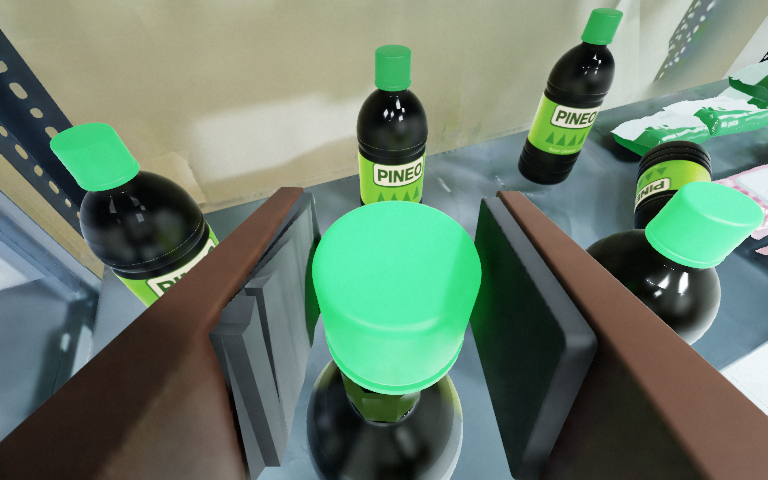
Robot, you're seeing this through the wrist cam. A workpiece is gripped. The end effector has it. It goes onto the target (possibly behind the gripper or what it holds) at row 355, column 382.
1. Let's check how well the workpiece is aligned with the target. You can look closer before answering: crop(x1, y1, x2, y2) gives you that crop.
crop(260, 180, 540, 460)
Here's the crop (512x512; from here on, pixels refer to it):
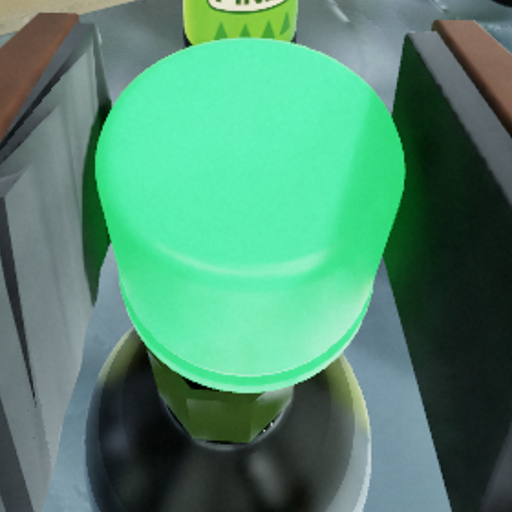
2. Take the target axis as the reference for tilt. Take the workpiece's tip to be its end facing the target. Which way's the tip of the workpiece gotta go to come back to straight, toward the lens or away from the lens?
Toward
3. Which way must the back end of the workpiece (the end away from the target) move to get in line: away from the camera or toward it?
Away from the camera
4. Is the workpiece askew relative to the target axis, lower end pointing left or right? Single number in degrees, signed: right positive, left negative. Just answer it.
0
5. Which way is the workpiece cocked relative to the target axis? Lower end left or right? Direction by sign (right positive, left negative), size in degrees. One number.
0
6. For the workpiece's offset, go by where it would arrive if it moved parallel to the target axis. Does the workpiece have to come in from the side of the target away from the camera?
No
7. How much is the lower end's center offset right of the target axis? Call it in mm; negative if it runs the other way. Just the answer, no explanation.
3
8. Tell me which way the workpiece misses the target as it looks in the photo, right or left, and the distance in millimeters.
Right, 3 millimeters
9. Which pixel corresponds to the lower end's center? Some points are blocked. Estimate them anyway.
(245, 262)
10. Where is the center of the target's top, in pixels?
(224, 321)
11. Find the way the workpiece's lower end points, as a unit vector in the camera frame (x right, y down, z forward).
[0.01, 0.65, 0.76]
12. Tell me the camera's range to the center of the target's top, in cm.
10.1 cm
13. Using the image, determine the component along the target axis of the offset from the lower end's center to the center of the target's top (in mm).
25
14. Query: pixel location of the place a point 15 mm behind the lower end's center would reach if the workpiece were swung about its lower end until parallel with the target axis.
(247, 192)
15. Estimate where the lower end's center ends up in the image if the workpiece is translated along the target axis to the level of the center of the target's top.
(242, 342)
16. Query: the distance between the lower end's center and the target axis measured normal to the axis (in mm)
4
